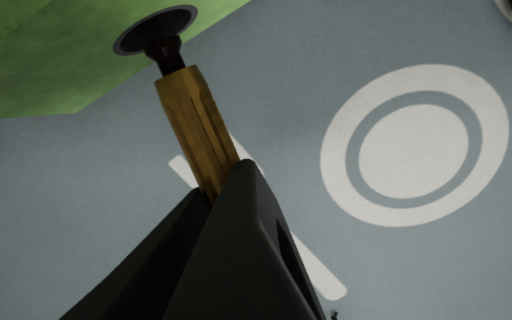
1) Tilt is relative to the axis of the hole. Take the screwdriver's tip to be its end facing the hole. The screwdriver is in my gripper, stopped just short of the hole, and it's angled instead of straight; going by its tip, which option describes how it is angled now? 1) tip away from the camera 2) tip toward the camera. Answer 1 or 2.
2
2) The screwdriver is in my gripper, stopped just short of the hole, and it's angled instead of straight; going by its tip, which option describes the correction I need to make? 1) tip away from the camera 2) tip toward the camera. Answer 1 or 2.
1
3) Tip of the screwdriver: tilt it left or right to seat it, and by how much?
Left by 4°
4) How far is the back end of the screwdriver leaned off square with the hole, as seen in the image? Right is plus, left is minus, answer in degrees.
-4°
